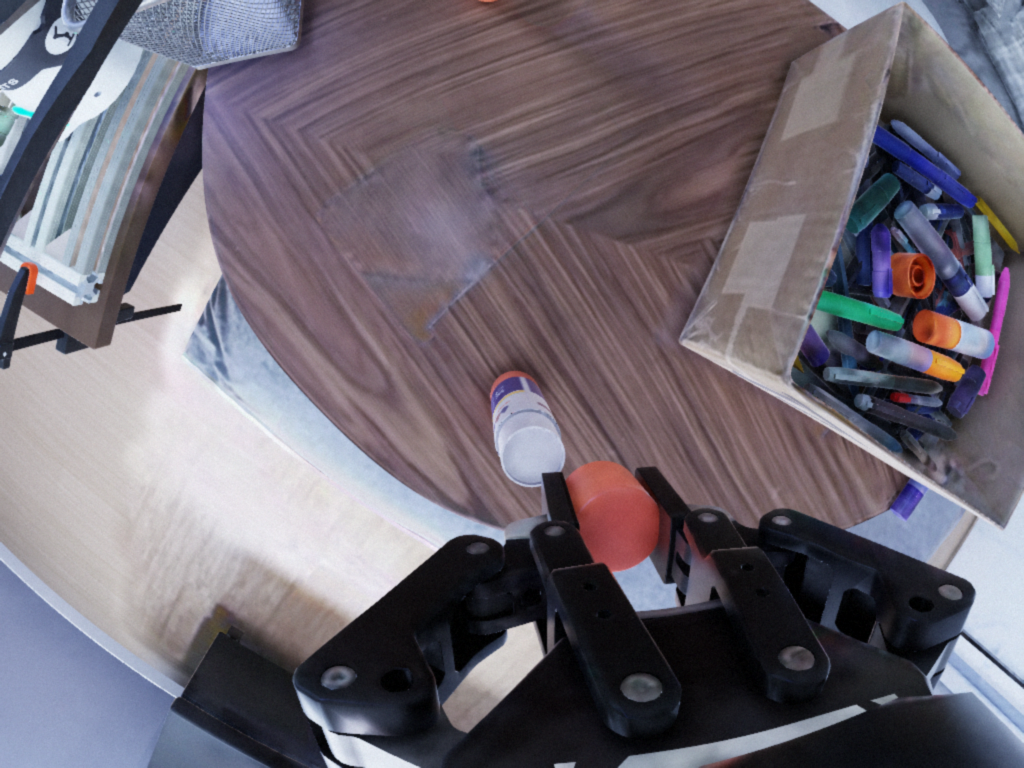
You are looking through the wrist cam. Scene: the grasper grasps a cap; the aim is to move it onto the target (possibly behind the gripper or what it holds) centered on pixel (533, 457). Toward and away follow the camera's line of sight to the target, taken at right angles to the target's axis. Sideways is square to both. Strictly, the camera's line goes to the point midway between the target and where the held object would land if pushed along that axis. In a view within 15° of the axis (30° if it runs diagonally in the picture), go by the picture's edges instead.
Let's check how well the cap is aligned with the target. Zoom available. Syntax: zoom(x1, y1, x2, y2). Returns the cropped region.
zoom(450, 360, 700, 610)
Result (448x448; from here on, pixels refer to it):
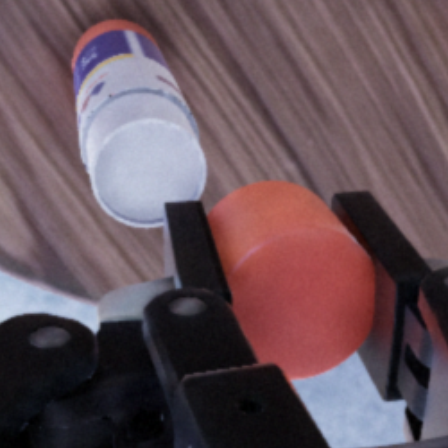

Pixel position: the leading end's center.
[267, 251]

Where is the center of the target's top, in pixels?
[149, 174]

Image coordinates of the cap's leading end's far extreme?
[291, 312]

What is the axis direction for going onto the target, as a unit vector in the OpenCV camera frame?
[-0.06, -0.21, 0.97]

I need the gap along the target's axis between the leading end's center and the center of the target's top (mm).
28

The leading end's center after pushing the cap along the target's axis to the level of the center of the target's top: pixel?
[238, 194]

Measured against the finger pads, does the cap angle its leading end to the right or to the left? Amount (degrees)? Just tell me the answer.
1° left

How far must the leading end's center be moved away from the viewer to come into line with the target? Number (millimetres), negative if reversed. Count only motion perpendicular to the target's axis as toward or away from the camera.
-12

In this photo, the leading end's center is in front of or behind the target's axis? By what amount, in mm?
12 mm behind

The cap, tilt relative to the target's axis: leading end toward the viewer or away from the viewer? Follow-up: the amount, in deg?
4° away

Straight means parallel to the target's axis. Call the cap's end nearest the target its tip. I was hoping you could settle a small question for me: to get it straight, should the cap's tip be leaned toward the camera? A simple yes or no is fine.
Yes

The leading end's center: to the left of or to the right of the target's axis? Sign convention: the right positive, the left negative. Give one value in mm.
15

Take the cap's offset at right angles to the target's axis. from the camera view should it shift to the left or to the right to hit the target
to the left
